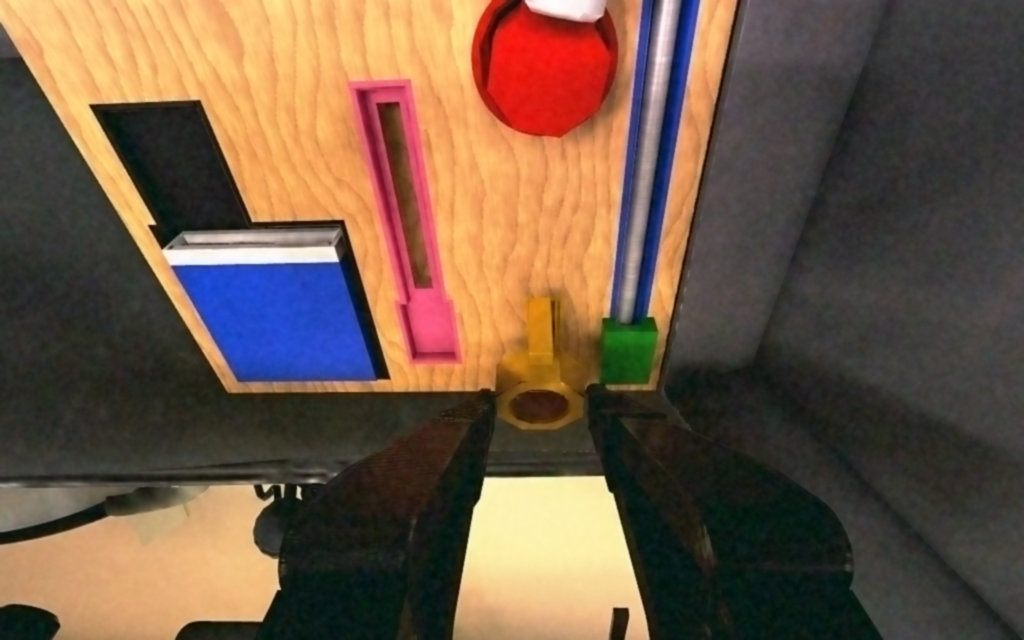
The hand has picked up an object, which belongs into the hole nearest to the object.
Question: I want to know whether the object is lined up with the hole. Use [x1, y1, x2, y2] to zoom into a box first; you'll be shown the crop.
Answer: [390, 170, 660, 440]
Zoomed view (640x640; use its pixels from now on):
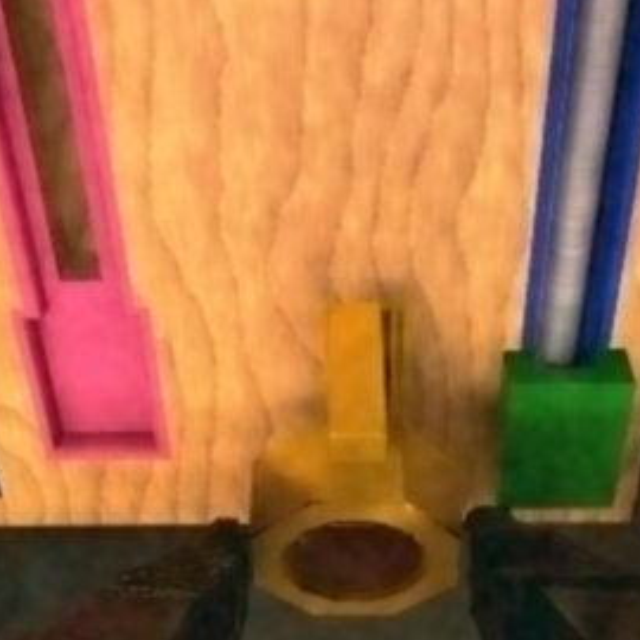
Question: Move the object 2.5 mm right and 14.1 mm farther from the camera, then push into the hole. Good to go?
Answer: No. Tilt the object's rear end 8° closer to the camera, pivoting on its leading end. Then make that move, and push it straight in.
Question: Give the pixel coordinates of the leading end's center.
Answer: (350, 391)
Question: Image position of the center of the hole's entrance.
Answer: (367, 411)
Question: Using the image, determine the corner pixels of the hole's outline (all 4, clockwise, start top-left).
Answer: (334, 313), (401, 312), (396, 497), (339, 497)
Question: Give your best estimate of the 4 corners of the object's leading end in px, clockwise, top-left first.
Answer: (327, 301), (381, 301), (371, 468), (324, 468)
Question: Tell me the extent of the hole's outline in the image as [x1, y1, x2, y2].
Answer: [334, 312, 401, 497]
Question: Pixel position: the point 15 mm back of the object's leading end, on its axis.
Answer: (352, 478)
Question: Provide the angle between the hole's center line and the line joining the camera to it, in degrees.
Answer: 43
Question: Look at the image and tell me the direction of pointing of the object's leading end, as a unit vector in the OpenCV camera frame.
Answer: [0.02, -0.74, 0.67]
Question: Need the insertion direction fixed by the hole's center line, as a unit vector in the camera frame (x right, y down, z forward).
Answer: [0.03, -0.64, 0.77]
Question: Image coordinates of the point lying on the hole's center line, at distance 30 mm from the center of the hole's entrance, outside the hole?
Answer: (372, 561)
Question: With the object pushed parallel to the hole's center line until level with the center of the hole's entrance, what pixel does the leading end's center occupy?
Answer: (350, 341)
